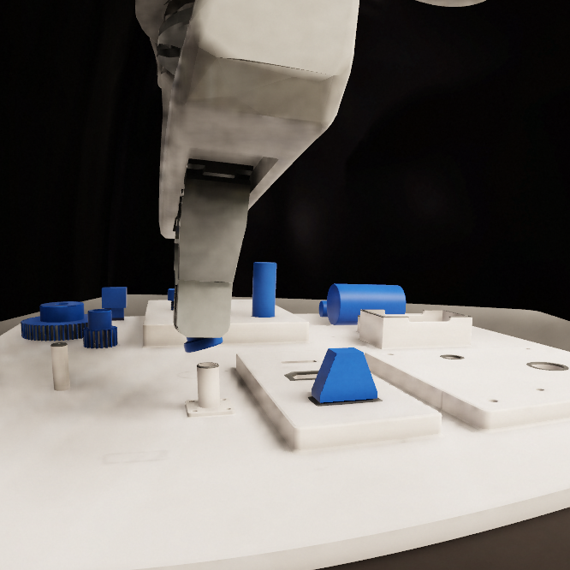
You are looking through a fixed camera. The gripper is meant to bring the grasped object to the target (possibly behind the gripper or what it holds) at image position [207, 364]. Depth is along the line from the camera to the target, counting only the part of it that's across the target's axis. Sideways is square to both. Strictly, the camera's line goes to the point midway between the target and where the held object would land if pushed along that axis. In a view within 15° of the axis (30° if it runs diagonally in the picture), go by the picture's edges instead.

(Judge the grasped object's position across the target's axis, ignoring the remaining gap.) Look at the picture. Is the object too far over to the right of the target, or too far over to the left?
left
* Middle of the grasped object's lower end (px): (204, 347)
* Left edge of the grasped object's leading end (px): (185, 352)
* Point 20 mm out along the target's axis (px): (207, 308)
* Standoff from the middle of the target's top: 6.3 mm
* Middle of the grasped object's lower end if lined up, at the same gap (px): (207, 347)
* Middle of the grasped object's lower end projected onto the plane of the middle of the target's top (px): (204, 365)
